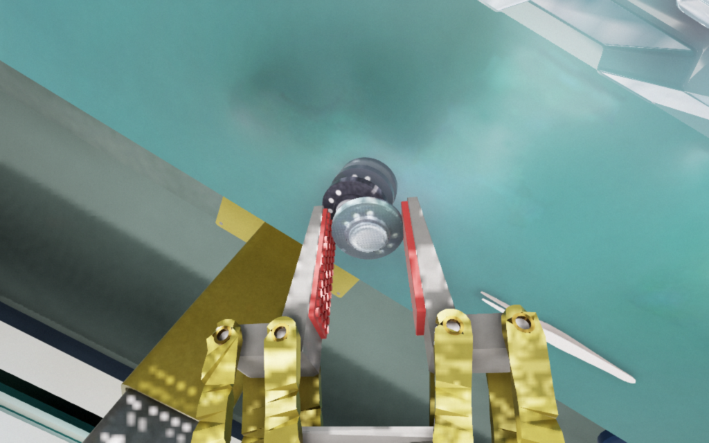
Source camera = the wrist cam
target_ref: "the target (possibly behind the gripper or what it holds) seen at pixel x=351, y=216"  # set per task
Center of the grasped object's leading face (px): [367, 226]
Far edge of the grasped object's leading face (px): [356, 251]
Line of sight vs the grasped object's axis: 38°
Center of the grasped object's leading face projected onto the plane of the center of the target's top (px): [369, 222]
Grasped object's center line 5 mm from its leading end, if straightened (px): [365, 232]
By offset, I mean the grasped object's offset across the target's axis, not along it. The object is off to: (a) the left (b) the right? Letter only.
b
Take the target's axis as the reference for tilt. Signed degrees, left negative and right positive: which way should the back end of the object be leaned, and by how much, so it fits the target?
-11°
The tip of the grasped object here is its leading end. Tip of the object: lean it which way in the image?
Right
